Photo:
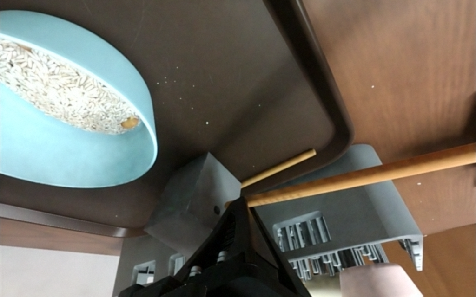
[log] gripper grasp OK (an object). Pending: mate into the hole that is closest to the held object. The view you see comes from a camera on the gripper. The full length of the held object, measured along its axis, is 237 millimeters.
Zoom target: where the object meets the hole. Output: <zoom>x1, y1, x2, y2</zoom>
<zoom>160, 150, 260, 250</zoom>
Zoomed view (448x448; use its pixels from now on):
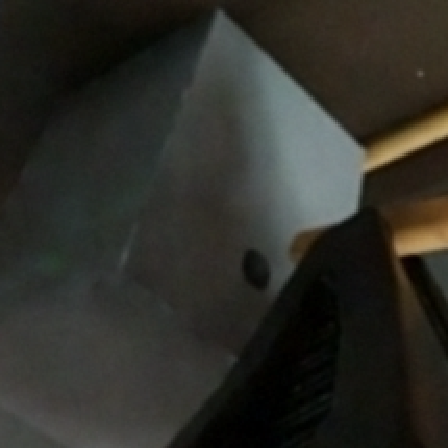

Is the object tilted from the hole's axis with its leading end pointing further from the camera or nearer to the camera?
further

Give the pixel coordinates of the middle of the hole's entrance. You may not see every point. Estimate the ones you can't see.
[256, 269]

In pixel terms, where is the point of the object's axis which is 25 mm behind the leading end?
[389, 233]

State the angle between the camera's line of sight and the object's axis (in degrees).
39.6 degrees

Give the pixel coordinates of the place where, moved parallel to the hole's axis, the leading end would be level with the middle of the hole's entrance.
[255, 271]

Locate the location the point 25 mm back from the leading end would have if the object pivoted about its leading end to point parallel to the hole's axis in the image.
[404, 210]

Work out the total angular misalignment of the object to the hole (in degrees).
16.0 degrees
